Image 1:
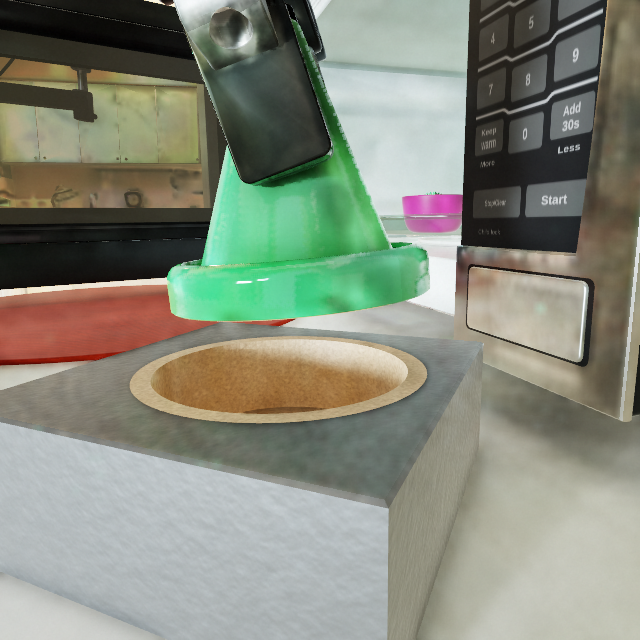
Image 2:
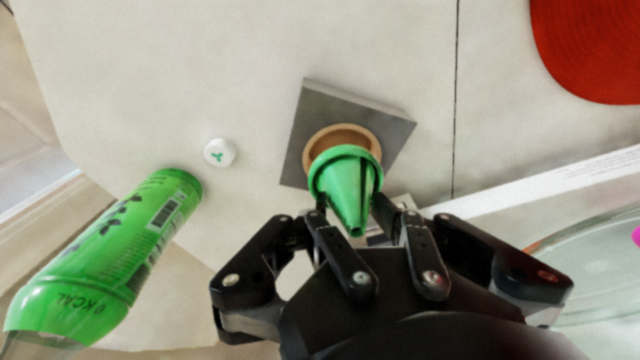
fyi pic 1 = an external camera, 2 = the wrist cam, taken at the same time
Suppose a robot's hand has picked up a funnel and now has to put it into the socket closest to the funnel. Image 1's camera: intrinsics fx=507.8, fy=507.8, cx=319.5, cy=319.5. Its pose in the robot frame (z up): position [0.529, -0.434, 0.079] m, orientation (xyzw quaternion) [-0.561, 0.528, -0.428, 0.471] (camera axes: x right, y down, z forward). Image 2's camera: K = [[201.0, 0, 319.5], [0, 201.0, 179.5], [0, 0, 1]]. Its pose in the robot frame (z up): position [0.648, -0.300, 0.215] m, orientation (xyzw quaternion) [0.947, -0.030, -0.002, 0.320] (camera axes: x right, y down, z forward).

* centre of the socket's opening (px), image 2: [341, 161]
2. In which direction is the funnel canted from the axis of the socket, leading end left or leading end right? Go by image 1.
right
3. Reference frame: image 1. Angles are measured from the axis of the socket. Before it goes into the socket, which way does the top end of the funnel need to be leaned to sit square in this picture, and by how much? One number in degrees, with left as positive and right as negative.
-4°
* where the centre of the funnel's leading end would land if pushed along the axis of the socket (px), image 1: [303, 367]
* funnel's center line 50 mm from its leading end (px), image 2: [352, 213]
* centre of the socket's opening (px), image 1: [281, 367]
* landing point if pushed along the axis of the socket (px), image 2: [342, 166]
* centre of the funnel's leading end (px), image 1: [301, 296]
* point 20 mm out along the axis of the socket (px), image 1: [279, 298]
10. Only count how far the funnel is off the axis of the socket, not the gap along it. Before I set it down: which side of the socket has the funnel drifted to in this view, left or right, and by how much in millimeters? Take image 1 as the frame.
Right, 6.2 millimeters
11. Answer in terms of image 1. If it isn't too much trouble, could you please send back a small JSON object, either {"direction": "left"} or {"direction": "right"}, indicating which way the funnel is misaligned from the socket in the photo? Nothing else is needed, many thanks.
{"direction": "right"}
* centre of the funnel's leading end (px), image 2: [344, 177]
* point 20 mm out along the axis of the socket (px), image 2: [343, 172]
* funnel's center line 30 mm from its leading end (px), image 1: [290, 185]
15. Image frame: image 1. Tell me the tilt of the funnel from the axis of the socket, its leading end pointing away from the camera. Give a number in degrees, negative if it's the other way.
-1
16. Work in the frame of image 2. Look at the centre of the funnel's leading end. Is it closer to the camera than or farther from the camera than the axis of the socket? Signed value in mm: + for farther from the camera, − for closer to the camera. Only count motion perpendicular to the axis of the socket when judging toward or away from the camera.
6.2
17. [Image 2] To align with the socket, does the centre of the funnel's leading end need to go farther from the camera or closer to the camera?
closer
